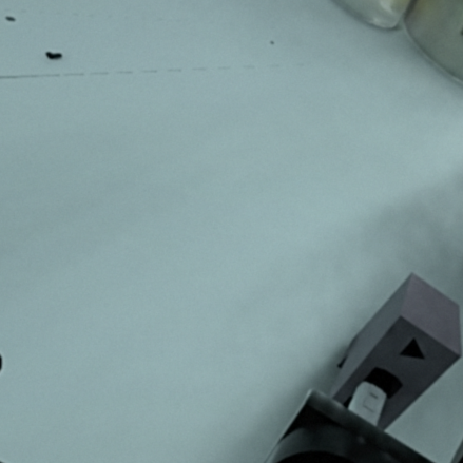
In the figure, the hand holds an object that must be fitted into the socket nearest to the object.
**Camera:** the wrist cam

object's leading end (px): (372, 391)
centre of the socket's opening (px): (383, 382)
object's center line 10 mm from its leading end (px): (363, 413)
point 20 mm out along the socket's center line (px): (373, 420)
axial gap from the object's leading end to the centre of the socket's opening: 0.36 cm
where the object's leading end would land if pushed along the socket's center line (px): (374, 385)

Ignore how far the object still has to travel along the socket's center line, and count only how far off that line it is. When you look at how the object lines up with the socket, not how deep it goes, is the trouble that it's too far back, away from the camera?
Yes

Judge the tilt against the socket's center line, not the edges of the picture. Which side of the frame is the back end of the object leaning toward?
Left

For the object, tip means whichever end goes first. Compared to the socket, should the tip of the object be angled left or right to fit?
Left.

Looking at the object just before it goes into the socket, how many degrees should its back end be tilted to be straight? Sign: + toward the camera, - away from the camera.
+12°

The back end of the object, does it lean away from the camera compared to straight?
Yes
